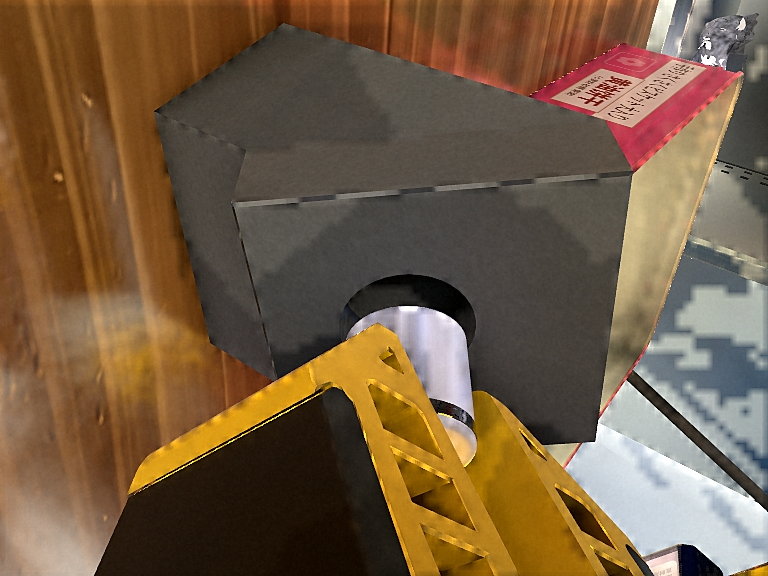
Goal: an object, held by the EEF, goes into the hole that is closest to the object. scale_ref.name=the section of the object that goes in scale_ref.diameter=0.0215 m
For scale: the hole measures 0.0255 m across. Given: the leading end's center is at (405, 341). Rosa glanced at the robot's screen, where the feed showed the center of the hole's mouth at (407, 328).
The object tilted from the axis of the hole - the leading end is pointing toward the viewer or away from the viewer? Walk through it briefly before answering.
Leading end at (405, 341)
10 mm back along its center line: (407, 389)
If it were straight, that would be at (407, 381)
The difference has a component of 8.2 px away from the viewer
At about 4.13 px/mm, that's 8.2 / 4.13 = 2.0 mm
Its tail end leans asin(2.0 / 10) = 12° that way, so its leading end points toward the viewer
Final answer: Toward
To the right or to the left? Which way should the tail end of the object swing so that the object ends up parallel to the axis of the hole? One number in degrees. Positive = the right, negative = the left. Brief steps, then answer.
Leading end at (405, 341)
10 mm back along its center line: (407, 389)
If it were straight, that would be at (407, 381)
The difference has a component of 0.5 px to the left
At about 5.89 px/mm, that's 0.5 / 5.89 = 0.1 mm
Its tail end leans asin(0.1 / 10) = 1° that way, so its leading end points to the right
Final answer: 1
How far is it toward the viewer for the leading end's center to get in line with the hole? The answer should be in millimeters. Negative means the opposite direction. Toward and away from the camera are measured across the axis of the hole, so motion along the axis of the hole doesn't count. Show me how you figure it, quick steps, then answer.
Leading end at (405, 341), hole at (407, 328)
Gap along the axis ≈ 5.4 mm
Pushed straight in, it lands at (404, 321)
Its miss has a component of 6.9 px toward the viewer
Scale that way ≈ 4.04 px/mm
Offset = 6.9 / 4.04 = 1.7 mm
Final answer: -1.7
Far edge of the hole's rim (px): (409, 377)
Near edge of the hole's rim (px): (405, 274)
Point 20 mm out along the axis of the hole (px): (411, 409)
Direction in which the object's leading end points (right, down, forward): [-0.01, -0.76, 0.65]
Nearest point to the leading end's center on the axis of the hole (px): (408, 348)
